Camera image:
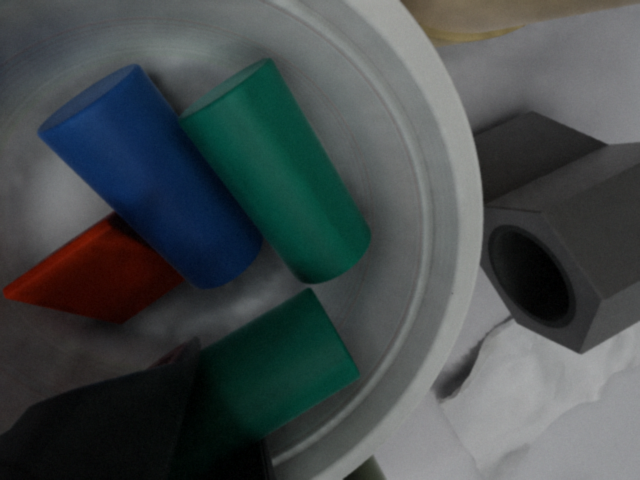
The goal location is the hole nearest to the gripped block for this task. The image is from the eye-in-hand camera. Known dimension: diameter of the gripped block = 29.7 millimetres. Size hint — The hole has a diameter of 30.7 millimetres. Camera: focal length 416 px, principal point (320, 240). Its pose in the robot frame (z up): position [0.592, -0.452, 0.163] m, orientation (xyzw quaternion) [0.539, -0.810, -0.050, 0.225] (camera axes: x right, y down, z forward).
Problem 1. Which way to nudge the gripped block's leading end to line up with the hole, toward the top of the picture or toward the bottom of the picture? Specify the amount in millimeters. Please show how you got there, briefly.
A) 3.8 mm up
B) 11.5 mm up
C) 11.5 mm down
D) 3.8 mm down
Leading end at (335, 330), hole at (527, 276)
Gap along the axis ≈ 60.9 mm
Pushed straight in, it lands at (507, 243)
Its miss has a component of 38.4 px toward the top of the picture
Scale that way ≈ 3.33 px/mm
Offset = 38.4 / 3.33 = 11.5 mm
=> C

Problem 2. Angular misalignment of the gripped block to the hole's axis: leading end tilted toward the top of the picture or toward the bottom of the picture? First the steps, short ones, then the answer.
Leading end at (335, 330)
30 mm back along its center line: (244, 384)
If it were straight, that would be at (239, 378)
The difference has a component of 7.1 px toward the bottom of the picture
At about 3.64 px/mm, that's 7.1 / 3.64 = 2.0 mm
Its tail end leans asin(2.0 / 30) = 4° that way, so its leading end points toward the top of the picture
=> up

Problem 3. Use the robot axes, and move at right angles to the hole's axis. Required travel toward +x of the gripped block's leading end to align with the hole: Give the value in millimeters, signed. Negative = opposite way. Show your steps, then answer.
Move toward the bottom of the picture ≈ 11.6 mm, along [-0.77, 0.00, 0.64]
Move away from the viewer ≈ 0.8 mm, along [-0.64, 0.00, -0.77]
x: 11.6 × -0.77 + 0.8 × -0.64 = -9.4 mm
=> -9.4

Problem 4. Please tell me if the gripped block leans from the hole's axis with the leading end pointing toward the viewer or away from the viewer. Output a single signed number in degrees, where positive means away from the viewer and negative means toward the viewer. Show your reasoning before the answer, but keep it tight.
If it were straight, the gripped block would be seen about 84° from end-on
It's seen about 89° from end-on
Its tail end leans 89 - 84 = 5° away from the viewer, so its leading end points toward the viewer
=> -5

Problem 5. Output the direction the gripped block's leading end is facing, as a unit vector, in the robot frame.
[0.10, -0.99, 0.02]

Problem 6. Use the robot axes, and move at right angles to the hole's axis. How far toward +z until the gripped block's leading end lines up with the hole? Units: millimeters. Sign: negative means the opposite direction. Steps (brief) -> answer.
Move toward the bottom of the picture ≈ 11.6 mm, along [-0.77, 0.00, 0.64]
Move away from the viewer ≈ 0.8 mm, along [-0.64, 0.00, -0.77]
z: 11.6 × 0.64 + 0.8 × -0.77 = 6.8 mm
=> 6.8

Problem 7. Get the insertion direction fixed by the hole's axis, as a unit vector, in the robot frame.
[0.00, -1.00, 0.00]
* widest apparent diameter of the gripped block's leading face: 104 px
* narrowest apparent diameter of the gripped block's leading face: 2 px
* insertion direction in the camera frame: [0.90, -0.41, 0.16]
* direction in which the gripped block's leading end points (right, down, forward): [0.86, -0.49, 0.10]
